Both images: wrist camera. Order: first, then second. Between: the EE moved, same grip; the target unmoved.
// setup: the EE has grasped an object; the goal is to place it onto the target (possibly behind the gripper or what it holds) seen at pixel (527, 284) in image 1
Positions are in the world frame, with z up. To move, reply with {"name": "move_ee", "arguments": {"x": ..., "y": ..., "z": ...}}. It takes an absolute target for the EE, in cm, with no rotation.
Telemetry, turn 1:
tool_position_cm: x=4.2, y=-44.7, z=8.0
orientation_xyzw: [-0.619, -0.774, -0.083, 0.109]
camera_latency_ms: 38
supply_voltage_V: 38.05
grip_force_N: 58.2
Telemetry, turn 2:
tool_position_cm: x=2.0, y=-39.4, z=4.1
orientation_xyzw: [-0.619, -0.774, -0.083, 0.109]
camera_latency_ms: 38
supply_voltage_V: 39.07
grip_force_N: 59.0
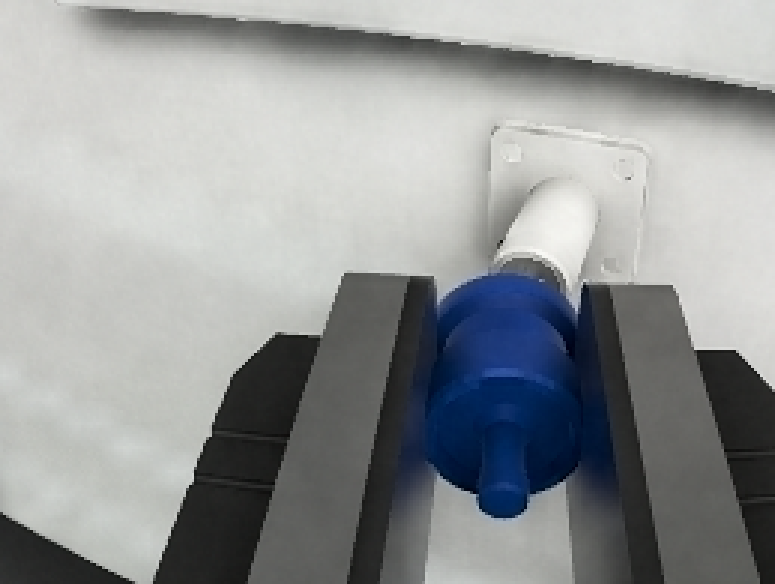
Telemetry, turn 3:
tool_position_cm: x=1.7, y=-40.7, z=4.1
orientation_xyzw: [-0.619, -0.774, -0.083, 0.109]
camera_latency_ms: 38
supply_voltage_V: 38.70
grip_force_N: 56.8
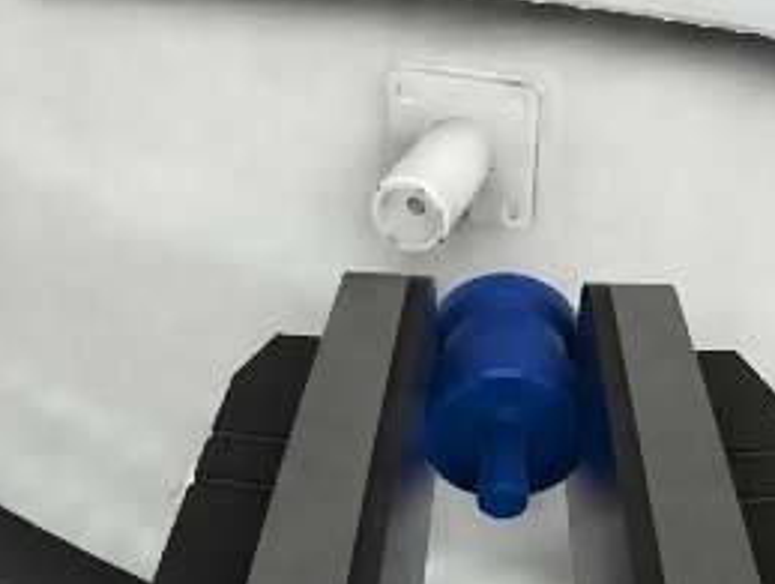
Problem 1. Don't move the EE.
{"name": "move_ee", "arguments": {"x": 1.7, "y": -40.7, "z": 4.1}}
